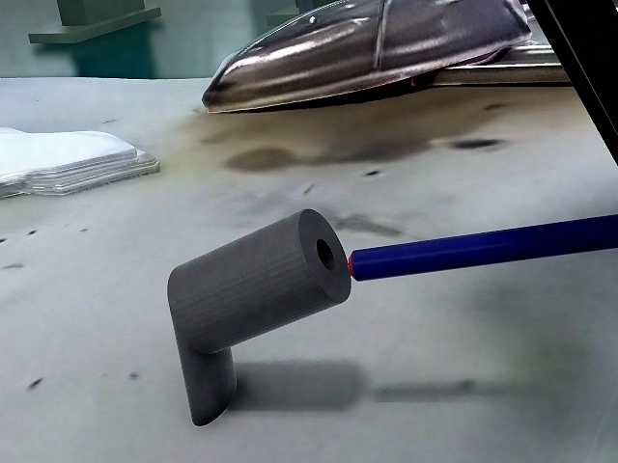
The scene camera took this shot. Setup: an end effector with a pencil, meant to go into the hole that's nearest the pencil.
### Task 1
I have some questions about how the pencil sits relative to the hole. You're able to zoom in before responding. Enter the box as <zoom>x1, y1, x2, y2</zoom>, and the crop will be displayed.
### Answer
<zoom>280, 180, 480, 380</zoom>
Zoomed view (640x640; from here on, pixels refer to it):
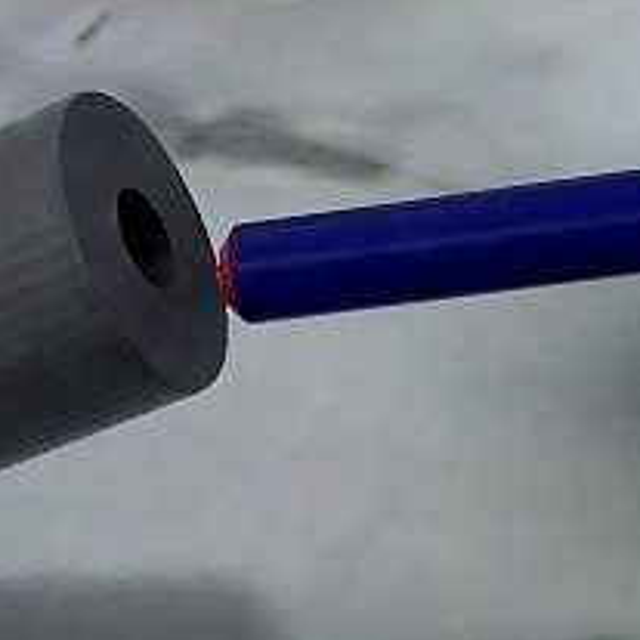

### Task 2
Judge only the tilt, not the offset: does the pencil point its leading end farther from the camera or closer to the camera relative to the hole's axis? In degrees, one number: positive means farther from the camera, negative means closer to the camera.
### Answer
-12

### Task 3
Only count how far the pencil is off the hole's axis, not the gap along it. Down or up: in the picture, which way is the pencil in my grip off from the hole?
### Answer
down

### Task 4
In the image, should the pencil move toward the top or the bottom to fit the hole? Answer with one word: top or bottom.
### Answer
top

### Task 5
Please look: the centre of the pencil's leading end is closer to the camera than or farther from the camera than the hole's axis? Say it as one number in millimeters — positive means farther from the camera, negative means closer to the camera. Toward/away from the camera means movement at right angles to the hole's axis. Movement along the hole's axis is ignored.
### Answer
-2

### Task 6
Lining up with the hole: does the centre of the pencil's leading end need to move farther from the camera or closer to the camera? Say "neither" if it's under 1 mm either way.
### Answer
farther

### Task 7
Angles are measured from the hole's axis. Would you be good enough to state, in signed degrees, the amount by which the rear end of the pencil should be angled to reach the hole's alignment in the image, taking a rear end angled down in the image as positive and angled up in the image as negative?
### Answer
-15°

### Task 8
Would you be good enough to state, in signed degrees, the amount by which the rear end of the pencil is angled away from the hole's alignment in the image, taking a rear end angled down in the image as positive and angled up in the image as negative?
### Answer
+15°

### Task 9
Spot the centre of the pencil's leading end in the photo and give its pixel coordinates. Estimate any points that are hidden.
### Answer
[218, 277]

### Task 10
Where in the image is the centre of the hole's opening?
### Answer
[146, 238]

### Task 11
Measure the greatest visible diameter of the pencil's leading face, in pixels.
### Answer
90 px

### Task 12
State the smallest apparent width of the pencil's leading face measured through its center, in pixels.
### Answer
15 px

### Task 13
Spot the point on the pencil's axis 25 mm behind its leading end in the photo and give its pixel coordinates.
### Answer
[552, 233]

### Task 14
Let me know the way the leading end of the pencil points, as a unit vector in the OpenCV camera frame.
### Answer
[-0.97, 0.14, 0.21]

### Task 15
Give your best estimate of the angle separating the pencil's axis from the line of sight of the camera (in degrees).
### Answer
80 deg

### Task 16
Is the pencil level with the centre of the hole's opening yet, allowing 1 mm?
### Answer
no

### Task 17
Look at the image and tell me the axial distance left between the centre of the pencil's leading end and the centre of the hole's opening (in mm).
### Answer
5 mm

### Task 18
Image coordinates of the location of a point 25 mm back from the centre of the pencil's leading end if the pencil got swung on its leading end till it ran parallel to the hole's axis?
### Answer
[518, 154]

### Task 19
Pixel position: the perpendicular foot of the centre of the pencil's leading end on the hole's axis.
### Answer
[202, 215]

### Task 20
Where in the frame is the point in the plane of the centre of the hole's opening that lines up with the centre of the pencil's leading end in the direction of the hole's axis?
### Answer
[161, 301]
